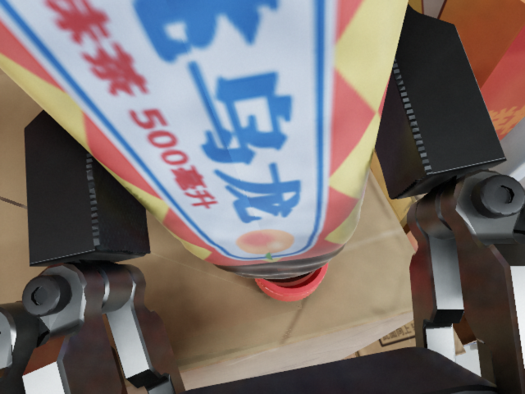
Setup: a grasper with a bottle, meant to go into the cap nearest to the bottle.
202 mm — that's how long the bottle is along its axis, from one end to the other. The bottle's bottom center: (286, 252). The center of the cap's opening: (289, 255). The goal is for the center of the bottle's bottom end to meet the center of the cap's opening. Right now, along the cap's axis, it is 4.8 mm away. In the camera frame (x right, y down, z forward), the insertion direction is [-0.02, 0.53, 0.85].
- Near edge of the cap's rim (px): (282, 287)
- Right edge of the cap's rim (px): (323, 263)
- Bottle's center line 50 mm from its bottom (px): (272, 203)
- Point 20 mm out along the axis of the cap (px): (293, 238)
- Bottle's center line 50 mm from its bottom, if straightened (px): (297, 199)
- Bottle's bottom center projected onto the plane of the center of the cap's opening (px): (285, 255)
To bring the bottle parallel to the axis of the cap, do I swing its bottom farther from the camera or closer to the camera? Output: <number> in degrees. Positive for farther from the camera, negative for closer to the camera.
-4
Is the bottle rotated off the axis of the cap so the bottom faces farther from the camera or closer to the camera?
Farther
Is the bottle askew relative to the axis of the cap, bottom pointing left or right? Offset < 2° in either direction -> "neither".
Right
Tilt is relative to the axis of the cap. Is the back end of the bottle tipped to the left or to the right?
left
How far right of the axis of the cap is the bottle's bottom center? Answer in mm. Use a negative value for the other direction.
-2.0
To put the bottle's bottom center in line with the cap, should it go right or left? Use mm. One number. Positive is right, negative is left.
2.0
